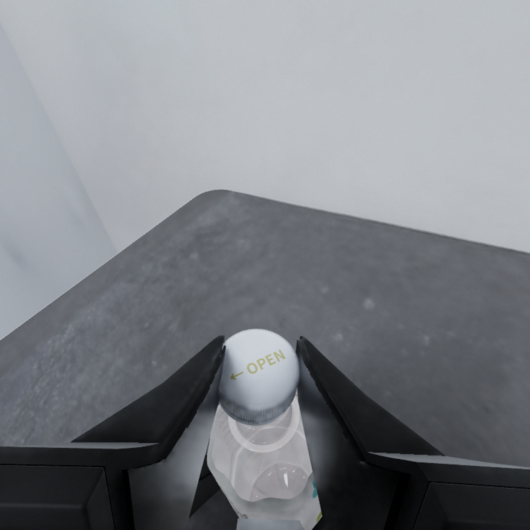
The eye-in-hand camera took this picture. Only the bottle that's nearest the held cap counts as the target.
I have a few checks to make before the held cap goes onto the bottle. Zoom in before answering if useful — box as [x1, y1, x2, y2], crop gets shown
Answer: [170, 300, 330, 460]
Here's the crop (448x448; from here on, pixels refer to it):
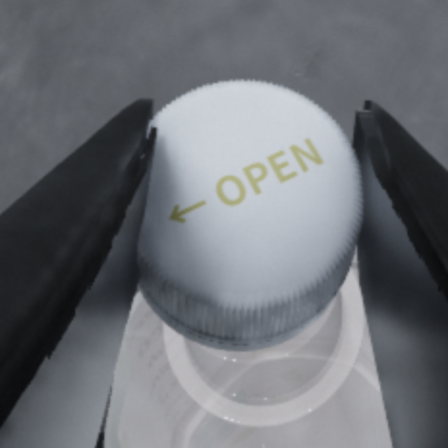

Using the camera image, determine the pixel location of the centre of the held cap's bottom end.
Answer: (240, 232)

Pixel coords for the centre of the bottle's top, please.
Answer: (254, 272)

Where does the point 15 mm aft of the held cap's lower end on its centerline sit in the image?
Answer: (244, 181)

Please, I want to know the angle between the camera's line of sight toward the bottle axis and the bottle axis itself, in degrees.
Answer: 26 degrees

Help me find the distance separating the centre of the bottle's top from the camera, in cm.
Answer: 13.7 cm

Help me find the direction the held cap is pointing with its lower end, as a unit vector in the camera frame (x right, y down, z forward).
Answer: [-0.06, 0.69, 0.72]

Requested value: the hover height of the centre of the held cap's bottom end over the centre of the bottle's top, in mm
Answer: 12.5 mm

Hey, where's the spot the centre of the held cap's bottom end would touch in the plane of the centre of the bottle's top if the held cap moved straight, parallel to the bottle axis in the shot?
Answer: (250, 274)

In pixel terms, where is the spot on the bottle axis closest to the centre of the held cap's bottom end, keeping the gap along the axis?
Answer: (244, 230)

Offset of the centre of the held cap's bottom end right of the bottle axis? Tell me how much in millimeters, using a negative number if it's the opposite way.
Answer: -0.6

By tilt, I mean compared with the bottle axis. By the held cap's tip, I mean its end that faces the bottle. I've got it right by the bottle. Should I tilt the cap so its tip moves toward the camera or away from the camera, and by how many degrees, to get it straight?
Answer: Tip toward the camera, 6°

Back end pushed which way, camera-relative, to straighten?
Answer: Away from the camera.

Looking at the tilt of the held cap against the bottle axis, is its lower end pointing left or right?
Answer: left
